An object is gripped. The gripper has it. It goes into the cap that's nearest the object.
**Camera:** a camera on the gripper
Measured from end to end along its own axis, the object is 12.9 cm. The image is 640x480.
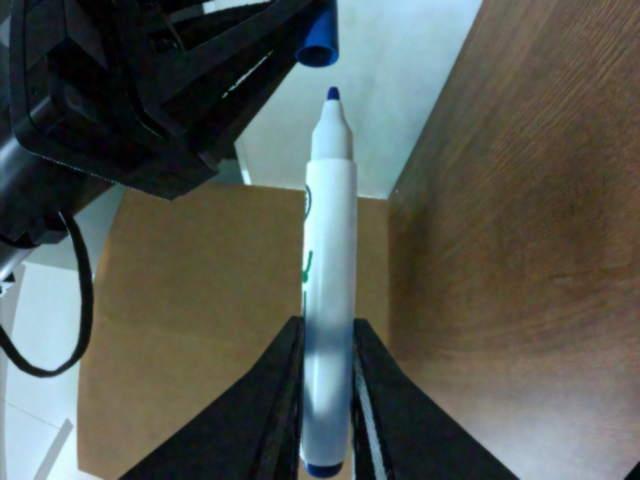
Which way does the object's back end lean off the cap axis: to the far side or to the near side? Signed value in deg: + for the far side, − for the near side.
-0.9

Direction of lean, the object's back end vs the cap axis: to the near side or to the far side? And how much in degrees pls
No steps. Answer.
Near side, 0.9°

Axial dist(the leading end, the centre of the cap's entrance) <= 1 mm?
No
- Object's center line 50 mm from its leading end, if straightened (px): (332, 238)

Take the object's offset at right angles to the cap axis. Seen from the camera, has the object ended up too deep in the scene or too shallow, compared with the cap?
Too shallow

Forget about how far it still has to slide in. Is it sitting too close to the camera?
Yes
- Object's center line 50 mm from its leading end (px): (330, 238)
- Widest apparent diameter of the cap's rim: 38 px
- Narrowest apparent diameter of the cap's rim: 21 px
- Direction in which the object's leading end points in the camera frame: [0.03, -1.00, 0.05]
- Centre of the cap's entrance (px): (316, 56)
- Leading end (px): (333, 86)

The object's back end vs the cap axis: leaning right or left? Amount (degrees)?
Left, 0.7°
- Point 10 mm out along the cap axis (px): (316, 80)
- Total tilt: 1.2°
